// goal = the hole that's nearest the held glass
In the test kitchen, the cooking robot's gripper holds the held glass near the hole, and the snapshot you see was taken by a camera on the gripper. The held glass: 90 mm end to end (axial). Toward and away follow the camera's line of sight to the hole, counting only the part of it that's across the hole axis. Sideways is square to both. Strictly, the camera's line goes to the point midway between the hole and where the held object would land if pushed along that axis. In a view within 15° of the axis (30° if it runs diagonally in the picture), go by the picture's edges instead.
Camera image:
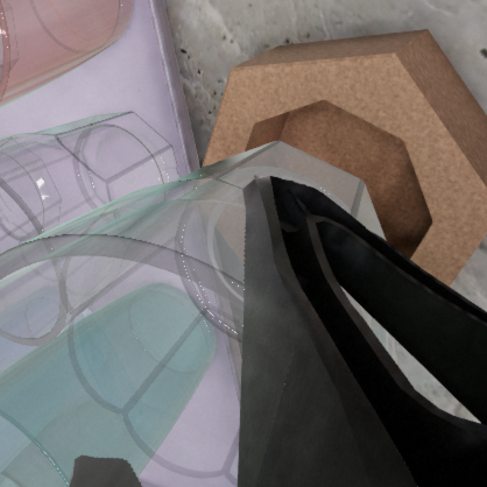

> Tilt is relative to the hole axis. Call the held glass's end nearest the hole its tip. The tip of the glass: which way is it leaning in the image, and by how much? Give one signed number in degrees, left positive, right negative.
5°

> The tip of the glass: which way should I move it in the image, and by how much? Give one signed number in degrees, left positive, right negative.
-5°

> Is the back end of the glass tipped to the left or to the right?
right

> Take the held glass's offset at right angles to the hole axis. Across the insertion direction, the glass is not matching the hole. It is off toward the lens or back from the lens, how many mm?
Toward the lens, 3.5 mm.

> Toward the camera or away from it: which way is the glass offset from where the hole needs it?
Toward

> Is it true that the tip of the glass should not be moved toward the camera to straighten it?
No

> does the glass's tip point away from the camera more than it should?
yes

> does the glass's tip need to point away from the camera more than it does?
no
